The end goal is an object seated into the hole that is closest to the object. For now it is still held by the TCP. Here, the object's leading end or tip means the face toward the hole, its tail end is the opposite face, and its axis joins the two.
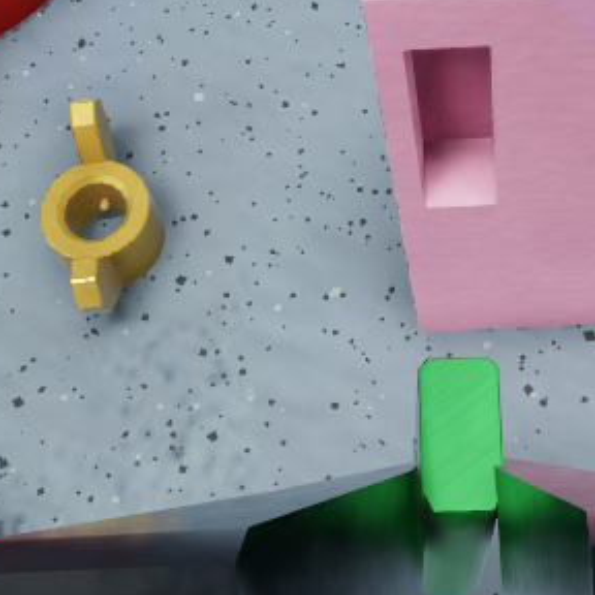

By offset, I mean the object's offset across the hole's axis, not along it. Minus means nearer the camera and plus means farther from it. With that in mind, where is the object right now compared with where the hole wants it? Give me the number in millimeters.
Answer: +1.2 mm

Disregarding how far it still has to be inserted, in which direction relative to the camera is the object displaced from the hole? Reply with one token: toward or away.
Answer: away

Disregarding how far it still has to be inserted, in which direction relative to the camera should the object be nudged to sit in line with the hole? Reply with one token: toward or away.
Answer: toward

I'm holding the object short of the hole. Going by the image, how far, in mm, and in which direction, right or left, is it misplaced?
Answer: 1.9 mm, left
